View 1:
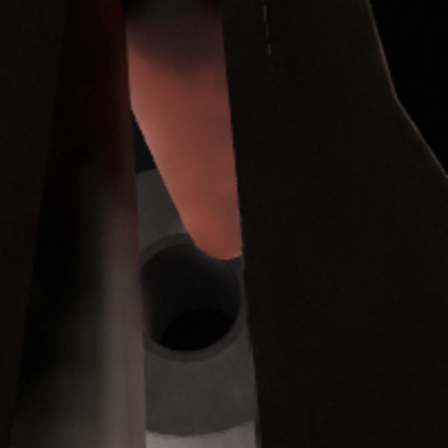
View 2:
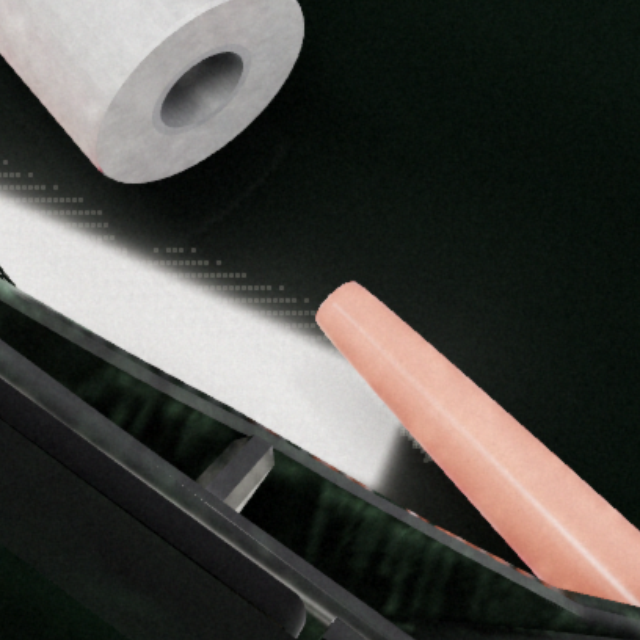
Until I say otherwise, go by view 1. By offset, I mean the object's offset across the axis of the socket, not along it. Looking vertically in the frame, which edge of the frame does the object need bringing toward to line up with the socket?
The bottom edge

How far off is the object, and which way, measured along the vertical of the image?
0.6 mm toward the top

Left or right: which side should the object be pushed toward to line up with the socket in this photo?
left

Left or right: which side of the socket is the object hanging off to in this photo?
right

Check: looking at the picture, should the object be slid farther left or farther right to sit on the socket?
Farther left

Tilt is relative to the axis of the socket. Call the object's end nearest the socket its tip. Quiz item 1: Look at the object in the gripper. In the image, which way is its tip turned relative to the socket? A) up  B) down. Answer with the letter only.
B
